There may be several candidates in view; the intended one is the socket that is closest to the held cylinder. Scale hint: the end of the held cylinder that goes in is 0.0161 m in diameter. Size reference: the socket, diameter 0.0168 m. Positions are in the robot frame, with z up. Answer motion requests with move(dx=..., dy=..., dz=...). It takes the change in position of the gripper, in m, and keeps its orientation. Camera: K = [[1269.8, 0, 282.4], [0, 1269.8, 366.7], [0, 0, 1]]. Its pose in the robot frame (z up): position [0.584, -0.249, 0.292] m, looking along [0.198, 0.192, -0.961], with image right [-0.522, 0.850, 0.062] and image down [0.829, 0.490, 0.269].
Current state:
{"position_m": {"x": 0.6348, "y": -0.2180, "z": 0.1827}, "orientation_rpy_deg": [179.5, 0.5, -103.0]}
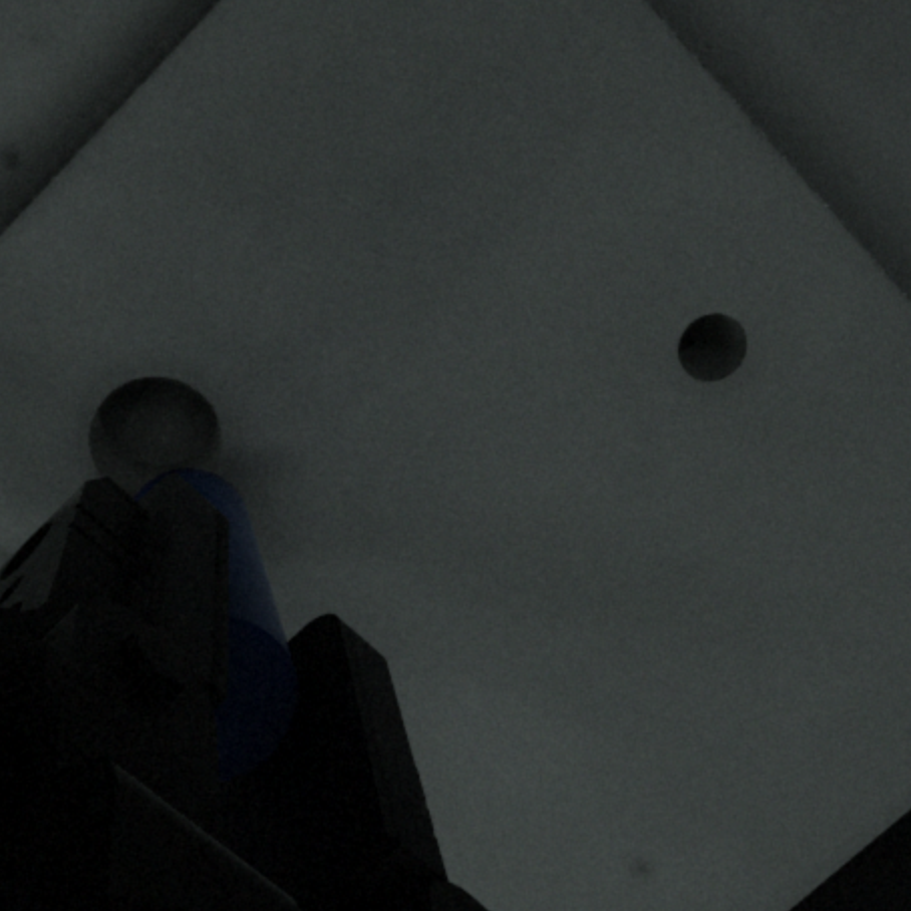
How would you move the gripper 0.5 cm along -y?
move(dx=0.0000, dy=-0.0050, dz=0.0000)
